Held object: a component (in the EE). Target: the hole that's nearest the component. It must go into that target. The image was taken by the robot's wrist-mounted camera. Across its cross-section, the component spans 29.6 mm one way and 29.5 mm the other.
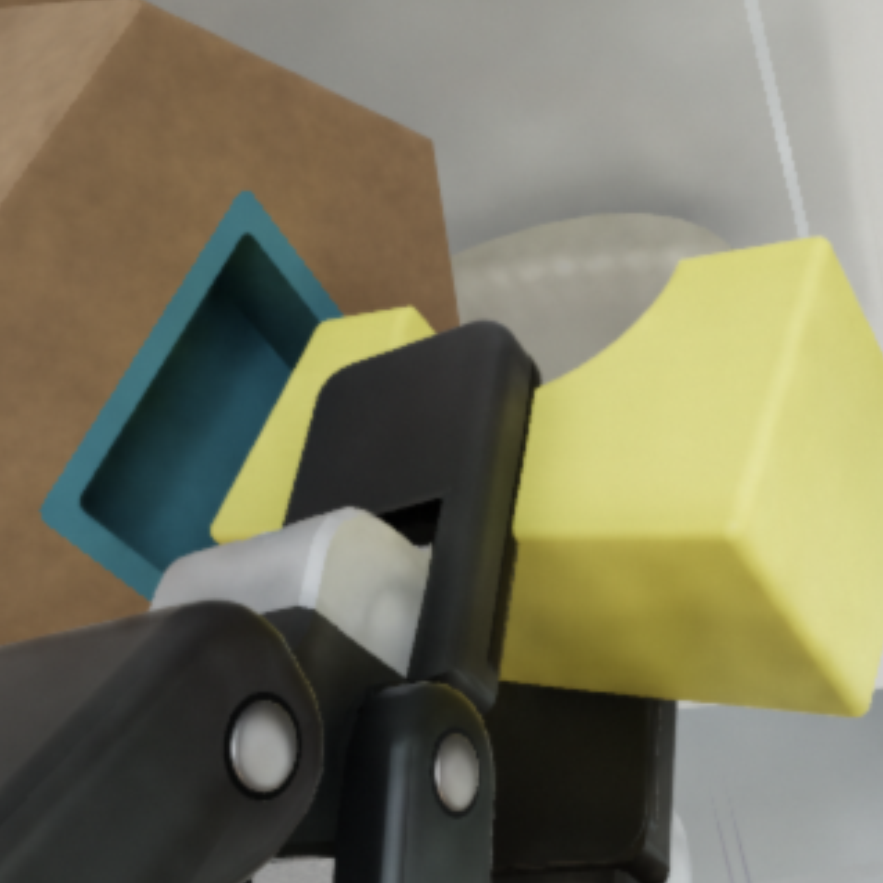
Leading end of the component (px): (344, 499)
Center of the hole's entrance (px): (257, 453)
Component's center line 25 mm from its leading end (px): (515, 494)
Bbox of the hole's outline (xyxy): [74, 228, 393, 654]
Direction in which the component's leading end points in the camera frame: [-0.76, 0.00, 0.65]
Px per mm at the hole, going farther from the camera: 6.2
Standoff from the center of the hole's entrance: 6.7 mm
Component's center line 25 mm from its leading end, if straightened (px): (526, 540)
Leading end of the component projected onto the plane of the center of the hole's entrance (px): (302, 489)
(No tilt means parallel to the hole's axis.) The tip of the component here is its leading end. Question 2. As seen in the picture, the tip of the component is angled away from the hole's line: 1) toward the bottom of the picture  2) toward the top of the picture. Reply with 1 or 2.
1
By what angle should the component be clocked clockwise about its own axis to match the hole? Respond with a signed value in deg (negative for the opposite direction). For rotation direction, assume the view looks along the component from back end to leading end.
-3
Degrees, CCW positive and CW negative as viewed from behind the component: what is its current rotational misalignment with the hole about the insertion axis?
-3°
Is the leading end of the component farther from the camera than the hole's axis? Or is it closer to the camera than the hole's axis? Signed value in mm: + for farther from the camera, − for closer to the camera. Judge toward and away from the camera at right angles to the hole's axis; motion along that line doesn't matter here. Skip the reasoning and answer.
8.8
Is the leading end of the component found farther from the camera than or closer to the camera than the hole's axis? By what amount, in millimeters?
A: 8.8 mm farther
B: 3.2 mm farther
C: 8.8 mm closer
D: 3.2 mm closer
A
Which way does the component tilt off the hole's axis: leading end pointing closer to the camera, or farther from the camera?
Farther
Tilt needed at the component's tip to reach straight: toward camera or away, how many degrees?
Toward, 7°
